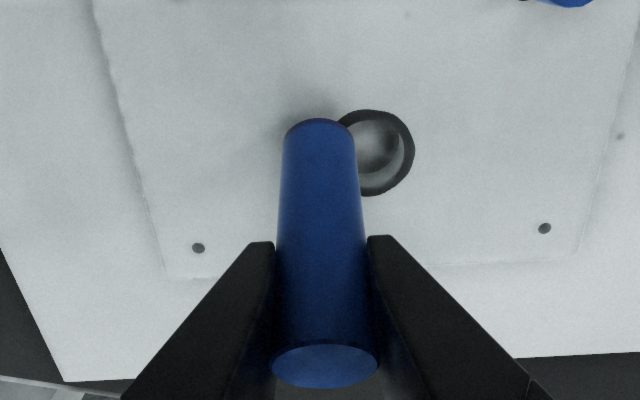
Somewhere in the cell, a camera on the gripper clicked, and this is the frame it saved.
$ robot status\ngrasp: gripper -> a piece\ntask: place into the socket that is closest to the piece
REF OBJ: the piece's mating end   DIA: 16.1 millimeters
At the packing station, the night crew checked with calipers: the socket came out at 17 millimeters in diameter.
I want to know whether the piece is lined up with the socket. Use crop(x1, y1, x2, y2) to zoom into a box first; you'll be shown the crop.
crop(130, 30, 500, 400)
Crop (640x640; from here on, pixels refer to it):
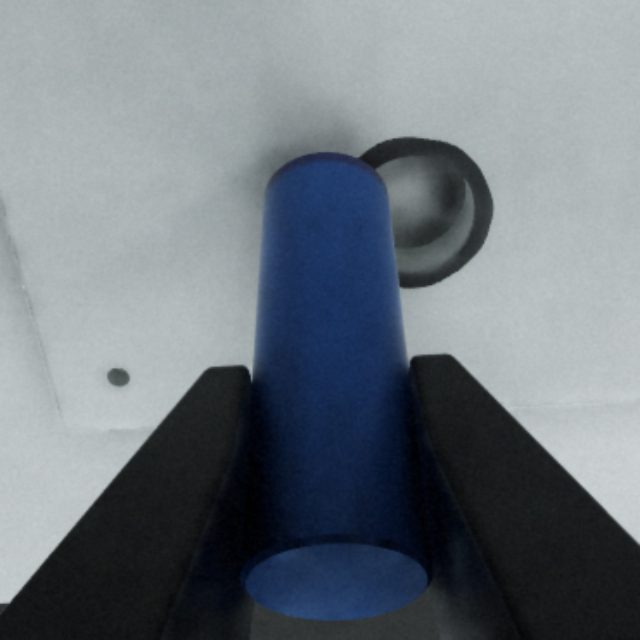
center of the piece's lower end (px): x=325, y=201
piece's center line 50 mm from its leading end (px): x=336, y=584
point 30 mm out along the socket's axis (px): x=446, y=329
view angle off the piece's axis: 39 degrees
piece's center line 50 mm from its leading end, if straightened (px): x=334, y=460
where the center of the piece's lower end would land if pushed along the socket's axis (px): x=325, y=188
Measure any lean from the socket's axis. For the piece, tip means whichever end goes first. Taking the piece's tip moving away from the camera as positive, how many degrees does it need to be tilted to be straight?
17°
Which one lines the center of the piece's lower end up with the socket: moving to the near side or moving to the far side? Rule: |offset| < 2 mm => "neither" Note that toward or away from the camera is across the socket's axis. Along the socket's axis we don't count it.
far side
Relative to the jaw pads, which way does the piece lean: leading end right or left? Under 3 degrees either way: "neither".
neither
